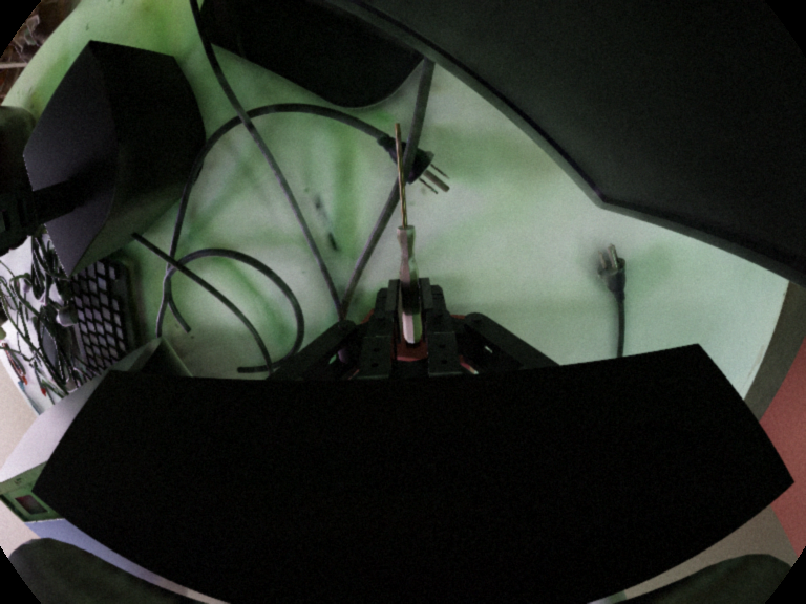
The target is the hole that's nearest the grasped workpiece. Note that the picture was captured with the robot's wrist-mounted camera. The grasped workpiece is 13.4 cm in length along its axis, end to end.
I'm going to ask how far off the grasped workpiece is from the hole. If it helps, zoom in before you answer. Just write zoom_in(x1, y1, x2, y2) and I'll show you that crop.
zoom_in(350, 270, 460, 380)
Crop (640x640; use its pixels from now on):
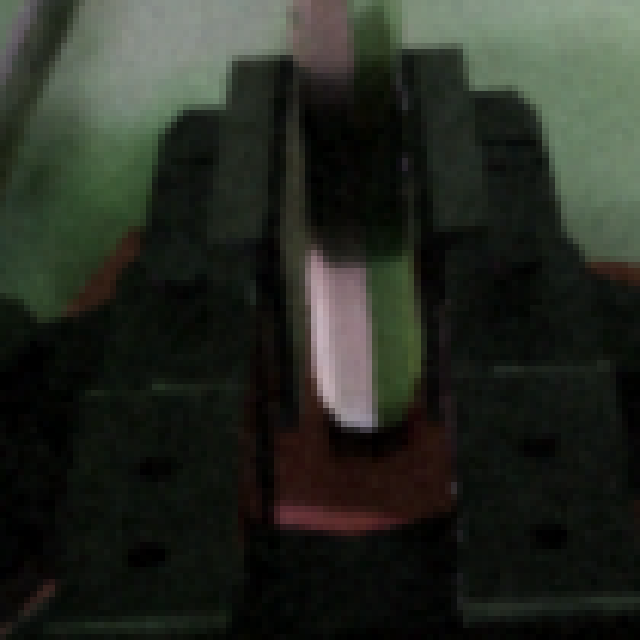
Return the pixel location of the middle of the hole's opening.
(368, 425)
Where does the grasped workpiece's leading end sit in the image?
(370, 401)
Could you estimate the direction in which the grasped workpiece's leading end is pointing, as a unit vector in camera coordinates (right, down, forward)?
[0.08, 0.88, 0.48]
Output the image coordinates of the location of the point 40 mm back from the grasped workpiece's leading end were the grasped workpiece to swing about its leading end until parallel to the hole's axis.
(343, 82)
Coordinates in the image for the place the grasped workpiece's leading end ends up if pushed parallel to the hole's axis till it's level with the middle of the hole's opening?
(372, 424)
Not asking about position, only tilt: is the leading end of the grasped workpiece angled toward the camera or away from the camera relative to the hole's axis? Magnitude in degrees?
Away, 2°
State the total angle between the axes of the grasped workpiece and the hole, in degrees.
2°
